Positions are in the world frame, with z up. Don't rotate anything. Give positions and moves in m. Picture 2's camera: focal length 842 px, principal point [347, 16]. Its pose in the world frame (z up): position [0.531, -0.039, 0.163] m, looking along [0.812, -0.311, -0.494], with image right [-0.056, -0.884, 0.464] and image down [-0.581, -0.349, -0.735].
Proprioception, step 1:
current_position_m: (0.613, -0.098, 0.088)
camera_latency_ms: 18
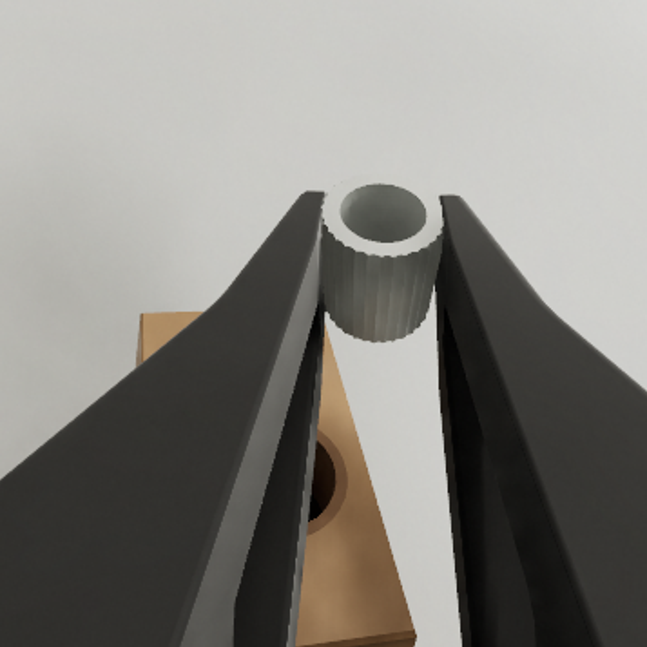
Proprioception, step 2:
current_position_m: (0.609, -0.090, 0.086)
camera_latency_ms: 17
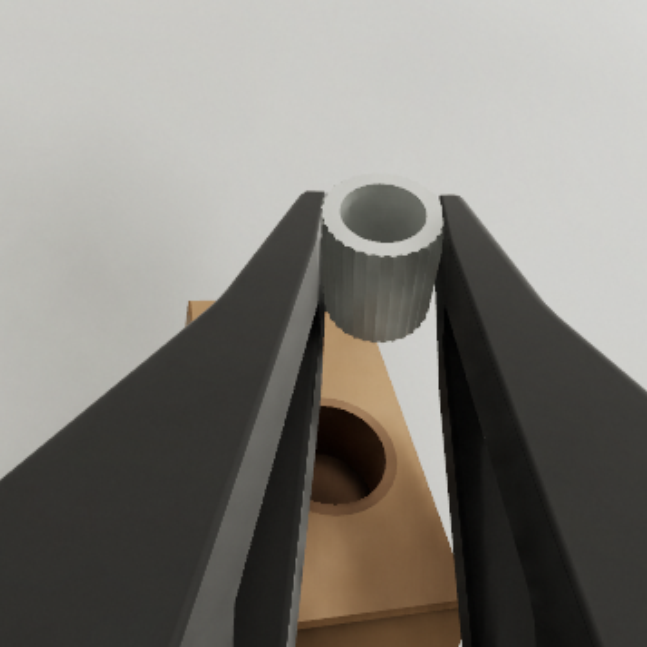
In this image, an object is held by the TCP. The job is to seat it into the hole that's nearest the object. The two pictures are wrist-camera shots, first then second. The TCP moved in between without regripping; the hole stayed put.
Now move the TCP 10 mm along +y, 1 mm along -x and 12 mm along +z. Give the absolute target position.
(0.608, -0.080, 0.098)

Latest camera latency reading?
17 ms

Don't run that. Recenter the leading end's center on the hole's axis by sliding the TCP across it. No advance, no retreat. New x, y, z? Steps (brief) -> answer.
Now at (0.609, -0.090, 0.086)
Move by (-0.003, 0.003, 0.000)
x: 0.609 - 0.003 = 0.606
y: -0.090 + 0.003 = -0.087
z: 0.086 + 0.000 = 0.086
Final answer: (0.606, -0.087, 0.086)
